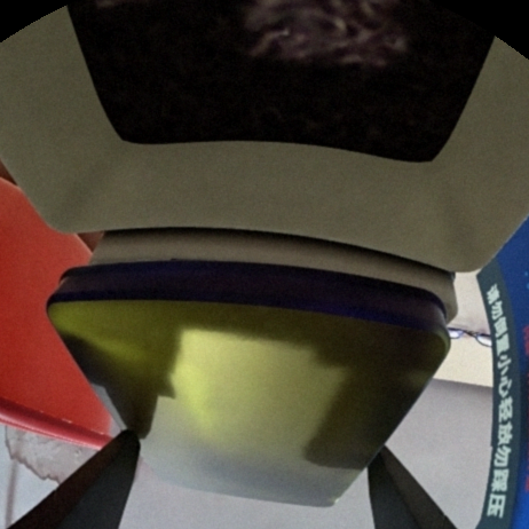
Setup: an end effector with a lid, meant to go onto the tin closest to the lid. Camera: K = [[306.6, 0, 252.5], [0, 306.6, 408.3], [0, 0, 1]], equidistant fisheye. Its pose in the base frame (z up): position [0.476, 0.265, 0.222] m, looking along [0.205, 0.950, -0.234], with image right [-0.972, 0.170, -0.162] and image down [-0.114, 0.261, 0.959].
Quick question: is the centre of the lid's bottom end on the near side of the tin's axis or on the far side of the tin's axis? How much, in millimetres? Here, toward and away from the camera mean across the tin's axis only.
1 mm to the near side

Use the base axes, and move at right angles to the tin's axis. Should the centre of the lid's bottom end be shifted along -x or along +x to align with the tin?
-x

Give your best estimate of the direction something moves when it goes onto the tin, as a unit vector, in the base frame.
[0.00, 0.00, -1.00]

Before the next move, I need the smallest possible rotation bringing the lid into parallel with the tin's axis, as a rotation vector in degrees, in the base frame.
[-18, 3, 0]

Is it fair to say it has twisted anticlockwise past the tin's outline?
Yes

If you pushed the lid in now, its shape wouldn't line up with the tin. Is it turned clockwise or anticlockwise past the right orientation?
It's turned anticlockwise past it.

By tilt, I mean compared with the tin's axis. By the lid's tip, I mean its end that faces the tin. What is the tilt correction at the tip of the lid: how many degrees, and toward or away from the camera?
19° toward the camera

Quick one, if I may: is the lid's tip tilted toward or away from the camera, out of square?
Away
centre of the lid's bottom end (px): (244, 420)
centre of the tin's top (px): (265, 370)
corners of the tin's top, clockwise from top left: (77, 257), (470, 305), (341, 421), (187, 397)
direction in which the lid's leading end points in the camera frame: [0.16, -0.83, 0.53]
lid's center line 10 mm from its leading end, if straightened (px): (239, 448)
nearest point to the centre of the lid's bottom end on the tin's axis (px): (256, 423)
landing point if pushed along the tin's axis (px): (253, 367)
